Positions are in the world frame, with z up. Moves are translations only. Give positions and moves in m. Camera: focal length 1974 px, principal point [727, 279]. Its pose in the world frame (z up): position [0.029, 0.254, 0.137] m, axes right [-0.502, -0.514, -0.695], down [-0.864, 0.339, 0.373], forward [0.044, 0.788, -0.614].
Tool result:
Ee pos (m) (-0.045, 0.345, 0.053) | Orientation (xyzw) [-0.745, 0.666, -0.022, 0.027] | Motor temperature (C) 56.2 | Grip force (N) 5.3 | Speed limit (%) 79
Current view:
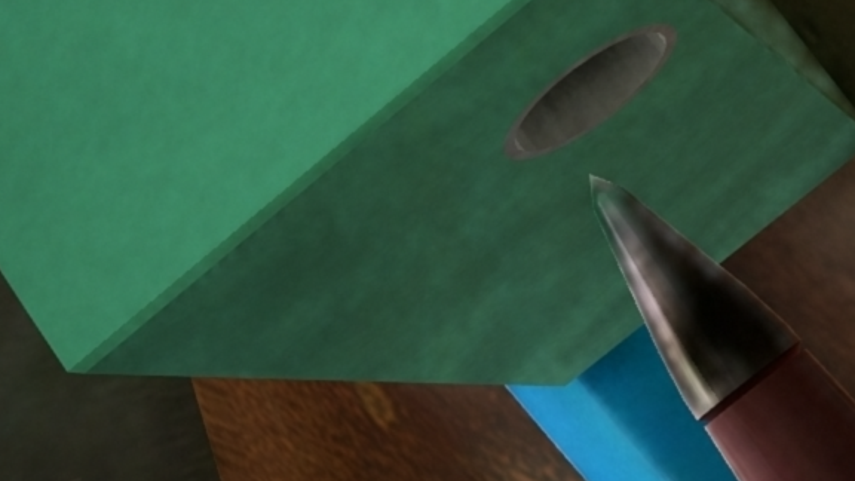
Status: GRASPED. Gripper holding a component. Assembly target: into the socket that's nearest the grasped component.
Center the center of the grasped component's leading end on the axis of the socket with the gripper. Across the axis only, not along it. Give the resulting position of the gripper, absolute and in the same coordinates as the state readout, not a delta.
(-0.045, 0.347, 0.048)
